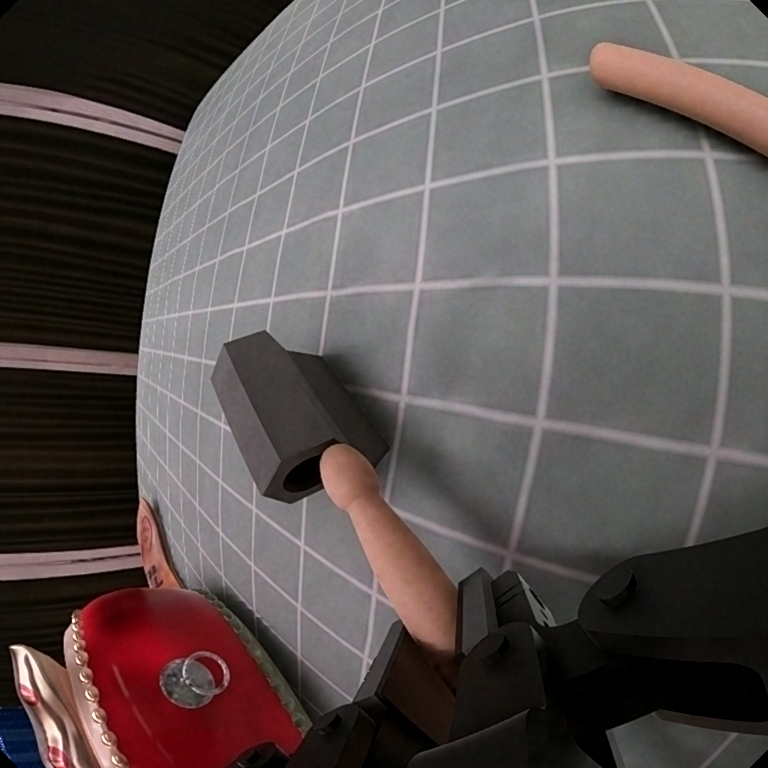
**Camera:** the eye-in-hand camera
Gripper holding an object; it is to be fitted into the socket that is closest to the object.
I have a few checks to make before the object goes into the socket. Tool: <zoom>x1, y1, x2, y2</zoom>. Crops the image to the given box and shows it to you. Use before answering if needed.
<zoom>180, 250, 500, 570</zoom>
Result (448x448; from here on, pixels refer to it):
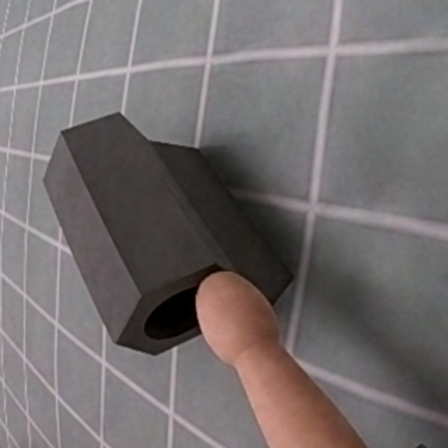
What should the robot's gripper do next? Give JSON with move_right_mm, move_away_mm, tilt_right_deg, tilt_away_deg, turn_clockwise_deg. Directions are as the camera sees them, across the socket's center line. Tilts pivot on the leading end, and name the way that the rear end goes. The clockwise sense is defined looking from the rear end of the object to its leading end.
{"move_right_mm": -9.2, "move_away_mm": 8.1, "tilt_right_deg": 3, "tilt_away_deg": 0, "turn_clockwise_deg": 0}
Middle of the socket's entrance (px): (182, 314)
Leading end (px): (213, 279)
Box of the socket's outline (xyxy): [144, 285, 219, 339]
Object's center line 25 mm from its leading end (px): (276, 384)
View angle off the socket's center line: 63 degrees
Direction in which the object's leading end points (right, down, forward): [-0.51, -0.68, 0.53]
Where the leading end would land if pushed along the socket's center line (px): (210, 275)
